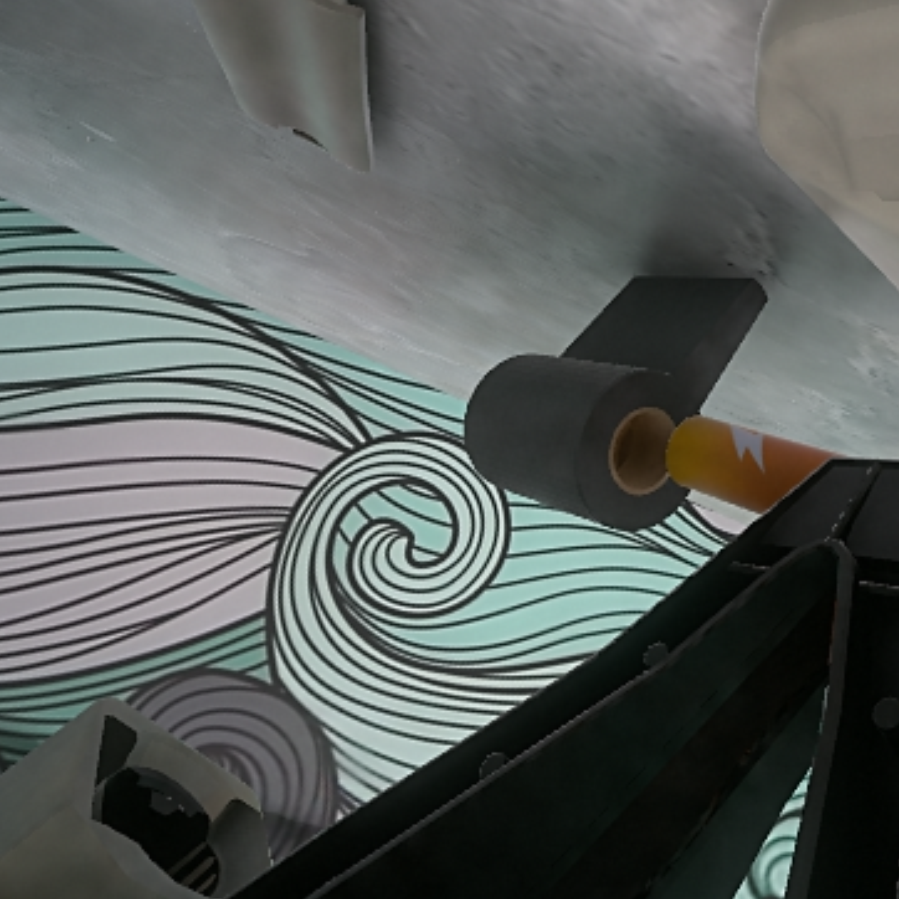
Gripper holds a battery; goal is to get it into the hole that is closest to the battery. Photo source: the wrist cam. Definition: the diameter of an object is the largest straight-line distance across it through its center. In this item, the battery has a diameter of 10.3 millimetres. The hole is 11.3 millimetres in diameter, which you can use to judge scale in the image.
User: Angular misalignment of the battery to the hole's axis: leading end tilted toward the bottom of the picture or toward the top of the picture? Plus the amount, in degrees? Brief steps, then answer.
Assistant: Leading end at [690, 449]
20 mm back along its center line: [795, 483]
If it were straight, that would be at [794, 473]
The difference has a component of 9.4 px toward the bottom of the picture
At about 8.0 px/mm, that's 9.4 / 8.0 = 1.2 mm
Its rear end leans asin(1.2 / 20) = 3° that way, so its leading end points toward the top of the picture
Answer: Up, 3°
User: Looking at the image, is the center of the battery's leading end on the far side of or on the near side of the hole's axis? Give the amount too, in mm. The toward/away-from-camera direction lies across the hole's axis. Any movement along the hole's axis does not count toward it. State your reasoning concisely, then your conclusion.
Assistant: Leading end at [690, 449], hole at [645, 450]
Gap along the axis ≈ 6.1 mm
Pushed straight in, it lands at [662, 443]
Its miss has a component of 15.4 px to the far side
Scale that way ≈ 5.19 px/mm
Offset = 15.4 / 5.19 = 3.0 mm
Answer: Far side, 3.0 mm
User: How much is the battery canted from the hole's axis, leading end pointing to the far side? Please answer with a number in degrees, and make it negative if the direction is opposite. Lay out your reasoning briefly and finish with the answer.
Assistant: If it were straight, the battery would be seen about 43° from end-on
It's seen about 44° from end-on
Its rear end leans 44 - 43 = 1° to the far side, so its leading end points to the near side
Answer: -1
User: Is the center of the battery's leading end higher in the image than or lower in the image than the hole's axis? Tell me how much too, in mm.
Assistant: Higher, 1.6 mm
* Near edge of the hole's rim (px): [615, 443]
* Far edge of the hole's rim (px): [673, 457]
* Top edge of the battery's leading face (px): [700, 415]
